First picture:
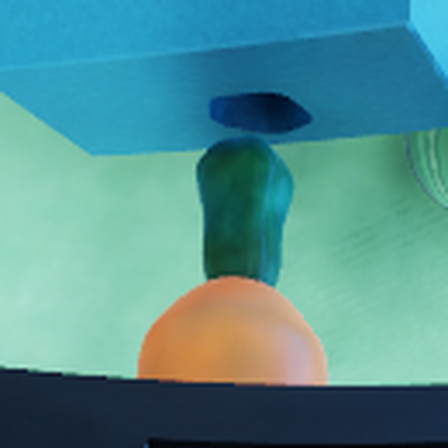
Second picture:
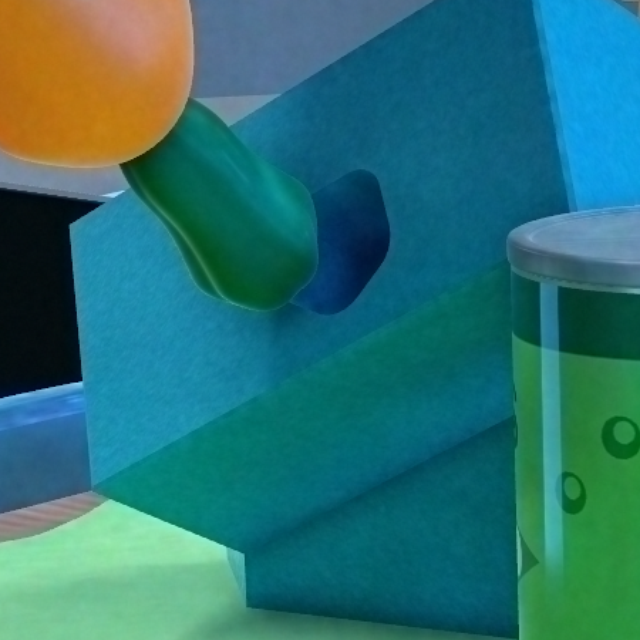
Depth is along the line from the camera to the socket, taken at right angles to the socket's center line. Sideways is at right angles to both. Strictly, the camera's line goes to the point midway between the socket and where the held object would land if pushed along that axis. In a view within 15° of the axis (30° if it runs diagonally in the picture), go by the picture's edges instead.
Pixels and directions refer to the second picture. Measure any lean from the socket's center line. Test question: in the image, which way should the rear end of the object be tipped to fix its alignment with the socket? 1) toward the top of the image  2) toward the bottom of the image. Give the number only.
2

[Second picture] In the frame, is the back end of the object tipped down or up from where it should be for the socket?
up

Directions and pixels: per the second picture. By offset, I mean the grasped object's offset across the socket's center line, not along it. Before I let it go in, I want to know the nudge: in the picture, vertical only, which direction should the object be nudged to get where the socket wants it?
Up
